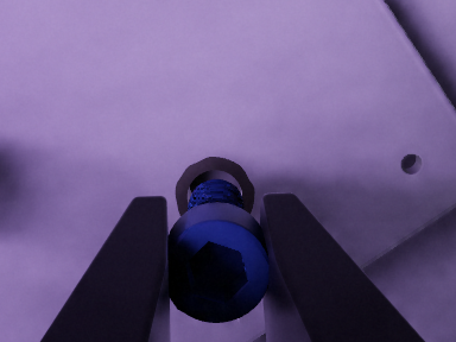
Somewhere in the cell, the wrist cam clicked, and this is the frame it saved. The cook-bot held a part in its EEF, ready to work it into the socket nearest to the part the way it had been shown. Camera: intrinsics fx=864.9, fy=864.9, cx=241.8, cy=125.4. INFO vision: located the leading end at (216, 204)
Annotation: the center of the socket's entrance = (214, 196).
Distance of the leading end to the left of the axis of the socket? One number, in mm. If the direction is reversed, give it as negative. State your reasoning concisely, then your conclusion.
Leading end at (216, 204), socket at (214, 196)
Gap along the axis ≈ 10.4 mm
Pushed straight in, it lands at (216, 186)
Its miss has a component of 1.2 px to the right
Scale that way ≈ 6.26 px/mm
Offset = 1.2 / 6.26 = 0.2 mm
Answer: -0.2

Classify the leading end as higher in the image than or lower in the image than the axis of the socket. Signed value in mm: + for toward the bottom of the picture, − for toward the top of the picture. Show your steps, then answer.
Leading end at (216, 204), socket at (214, 196)
Gap along the axis ≈ 10.4 mm
Pushed straight in, it lands at (216, 186)
Its miss has a component of 10.0 px toward the top of the picture
Scale that way ≈ 6.06 px/mm
Offset = 10.0 / 6.06 = 1.7 mm
Answer: -1.7

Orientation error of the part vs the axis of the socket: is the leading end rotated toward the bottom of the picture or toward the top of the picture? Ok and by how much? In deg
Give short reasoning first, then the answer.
Leading end at (216, 204)
20 mm back along its center line: (216, 246)
If it were straight, that would be at (216, 248)
The difference has a component of 1.9 px toward the top of the picture
At about 7.65 px/mm, that's 1.9 / 7.65 = 0.2 mm
Its rear end leans asin(0.2 / 20) = 1° that way, so its leading end points toward the bottom of the picture
Answer: 1° down
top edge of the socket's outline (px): (214, 169)
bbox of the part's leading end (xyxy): [188, 177, 243, 231]
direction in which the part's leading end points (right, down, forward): [-0.03, -0.17, 0.98]
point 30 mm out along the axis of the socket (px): (215, 259)
